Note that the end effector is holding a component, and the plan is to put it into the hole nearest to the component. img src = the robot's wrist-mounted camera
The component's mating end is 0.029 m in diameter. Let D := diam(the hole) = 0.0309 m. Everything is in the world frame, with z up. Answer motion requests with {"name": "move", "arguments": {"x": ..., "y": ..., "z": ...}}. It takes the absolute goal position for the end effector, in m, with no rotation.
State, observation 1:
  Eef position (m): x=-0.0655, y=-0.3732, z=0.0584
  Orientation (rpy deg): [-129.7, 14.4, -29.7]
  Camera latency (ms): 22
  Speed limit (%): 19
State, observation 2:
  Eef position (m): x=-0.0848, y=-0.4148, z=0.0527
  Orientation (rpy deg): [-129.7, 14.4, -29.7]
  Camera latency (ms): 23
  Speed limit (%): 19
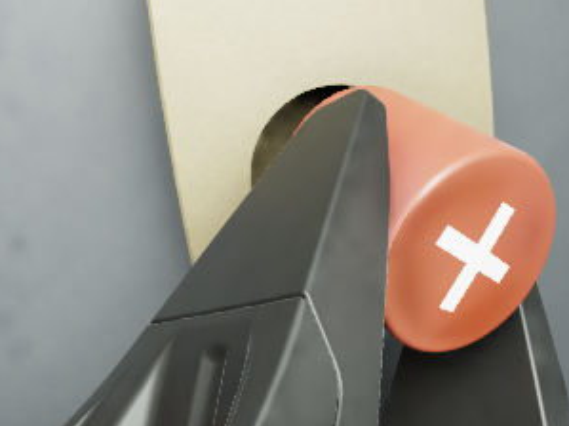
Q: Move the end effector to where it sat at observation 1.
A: {"name": "move", "arguments": {"x": -0.0655, "y": -0.3732, "z": 0.0584}}
